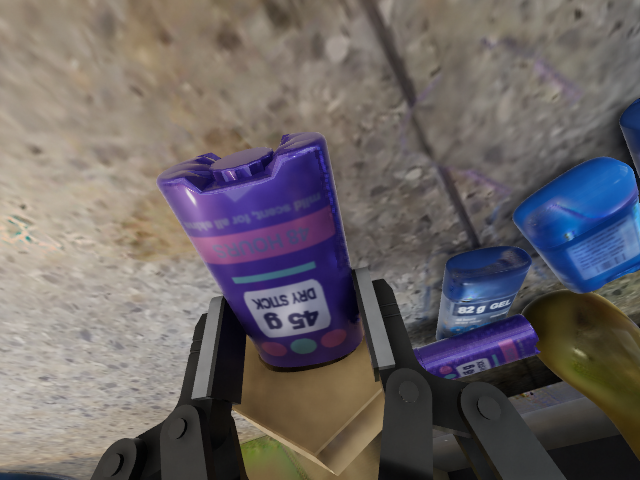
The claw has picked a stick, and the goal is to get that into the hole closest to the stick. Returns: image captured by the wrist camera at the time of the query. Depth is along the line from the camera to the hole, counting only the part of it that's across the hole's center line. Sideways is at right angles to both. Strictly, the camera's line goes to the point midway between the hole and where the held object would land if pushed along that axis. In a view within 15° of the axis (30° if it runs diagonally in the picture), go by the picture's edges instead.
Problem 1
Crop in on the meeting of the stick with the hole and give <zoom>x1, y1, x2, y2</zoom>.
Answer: <zoom>140, 110, 450, 420</zoom>
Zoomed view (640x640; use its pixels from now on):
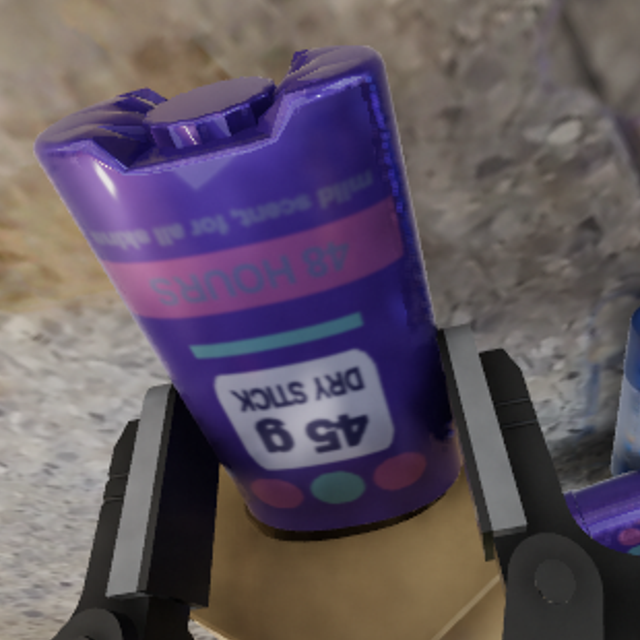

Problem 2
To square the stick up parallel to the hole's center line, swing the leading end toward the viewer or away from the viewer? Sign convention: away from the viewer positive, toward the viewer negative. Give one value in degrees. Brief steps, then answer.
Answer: If it were straight, the stick would be seen about 33° from end-on
It's seen about 36° from end-on
Its tail end leans 36 - 33 = 3° away from the viewer, so its leading end points toward the viewer
Answer: +3

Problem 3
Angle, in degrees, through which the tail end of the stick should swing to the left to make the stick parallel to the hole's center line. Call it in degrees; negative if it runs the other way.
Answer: +4

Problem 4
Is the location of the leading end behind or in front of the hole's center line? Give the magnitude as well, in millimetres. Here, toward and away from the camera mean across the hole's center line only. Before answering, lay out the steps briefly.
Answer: Leading end at (352, 469), hole at (347, 475)
Gap along the axis ≈ 4.0 mm
Pushed straight in, it lands at (357, 478)
Its miss has a component of 7.0 px toward the viewer
Scale that way ≈ 3.62 px/mm
Offset = 7.0 / 3.62 = 1.9 mm
Answer: In front, 1.9 mm
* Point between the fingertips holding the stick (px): (319, 390)
